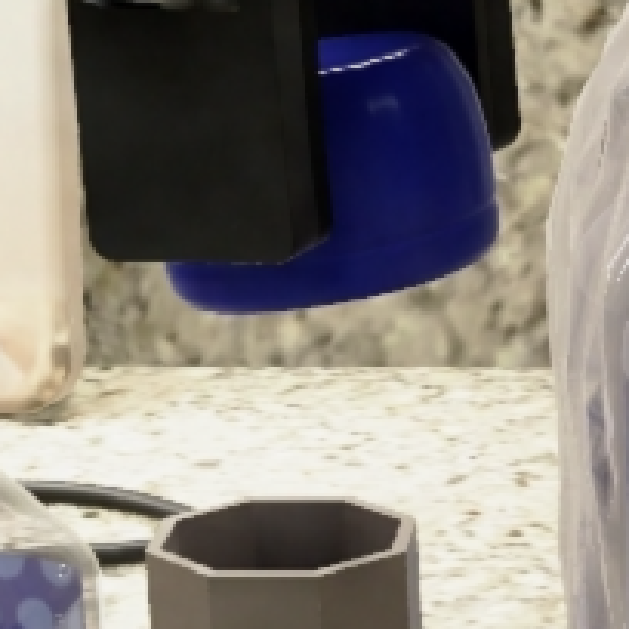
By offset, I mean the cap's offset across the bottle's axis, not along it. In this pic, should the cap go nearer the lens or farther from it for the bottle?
Nearer
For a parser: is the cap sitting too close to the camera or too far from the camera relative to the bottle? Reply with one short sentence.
It is too far from the camera.
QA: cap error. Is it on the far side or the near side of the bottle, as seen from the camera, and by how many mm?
Far side, 2 mm
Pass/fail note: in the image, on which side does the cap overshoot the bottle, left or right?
Right
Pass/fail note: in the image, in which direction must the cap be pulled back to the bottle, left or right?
Left
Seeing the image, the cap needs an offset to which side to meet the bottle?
The left
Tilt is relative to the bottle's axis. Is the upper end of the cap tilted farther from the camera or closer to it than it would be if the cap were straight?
farther
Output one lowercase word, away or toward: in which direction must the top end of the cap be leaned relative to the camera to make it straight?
toward
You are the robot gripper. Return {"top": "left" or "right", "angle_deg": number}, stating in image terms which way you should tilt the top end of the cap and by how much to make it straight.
{"top": "right", "angle_deg": 7}
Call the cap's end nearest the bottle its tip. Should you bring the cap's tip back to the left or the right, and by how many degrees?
The left, 7°
